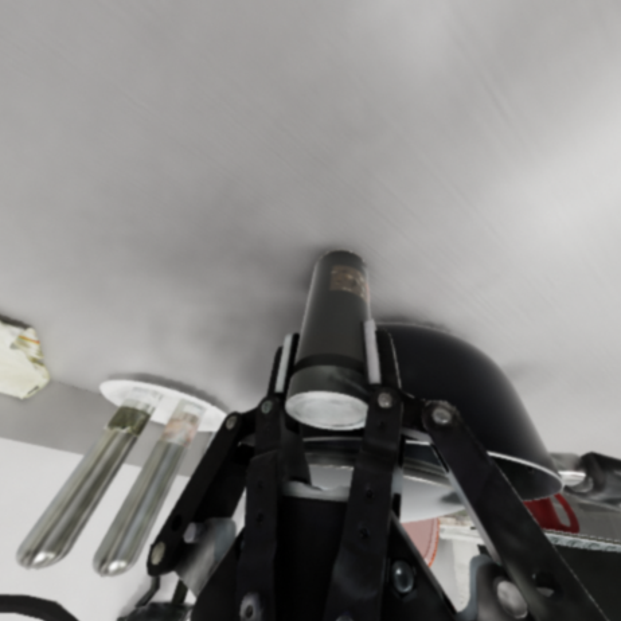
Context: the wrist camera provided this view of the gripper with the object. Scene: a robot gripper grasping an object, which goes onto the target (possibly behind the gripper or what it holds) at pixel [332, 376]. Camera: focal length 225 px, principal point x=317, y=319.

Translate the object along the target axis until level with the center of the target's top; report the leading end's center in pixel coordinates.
x=331, y=378

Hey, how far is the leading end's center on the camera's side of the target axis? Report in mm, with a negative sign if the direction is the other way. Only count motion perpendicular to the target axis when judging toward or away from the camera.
-2

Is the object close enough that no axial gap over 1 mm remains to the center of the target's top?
No

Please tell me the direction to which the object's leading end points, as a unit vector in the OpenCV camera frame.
[0.12, -0.73, 0.68]

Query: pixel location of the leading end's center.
x=330, y=387

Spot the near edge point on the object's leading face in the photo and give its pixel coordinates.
x=332, y=365

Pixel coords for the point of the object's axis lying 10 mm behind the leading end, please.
x=329, y=408

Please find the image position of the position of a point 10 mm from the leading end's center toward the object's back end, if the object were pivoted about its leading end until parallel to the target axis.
x=329, y=408
